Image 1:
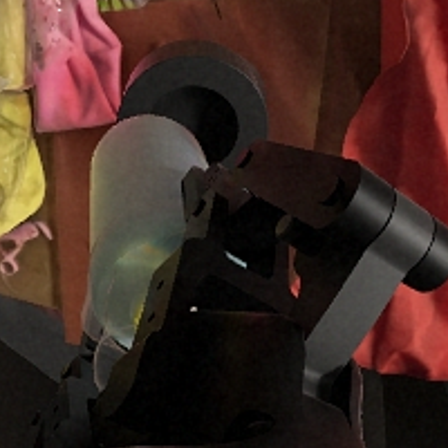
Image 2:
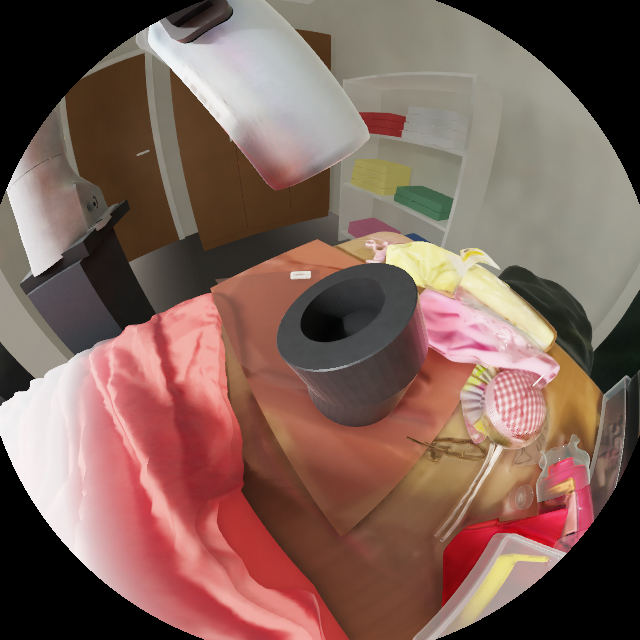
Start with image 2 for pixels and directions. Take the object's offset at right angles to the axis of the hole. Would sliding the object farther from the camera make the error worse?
No
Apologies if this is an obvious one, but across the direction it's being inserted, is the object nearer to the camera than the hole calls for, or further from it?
nearer
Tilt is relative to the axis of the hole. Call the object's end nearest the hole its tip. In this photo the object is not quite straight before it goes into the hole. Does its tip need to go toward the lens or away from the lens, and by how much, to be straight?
Toward the lens, 8°
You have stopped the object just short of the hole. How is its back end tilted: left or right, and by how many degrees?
Left, 5°
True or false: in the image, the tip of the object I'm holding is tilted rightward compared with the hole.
True
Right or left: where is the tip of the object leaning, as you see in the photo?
right
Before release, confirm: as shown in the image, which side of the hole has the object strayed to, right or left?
Right
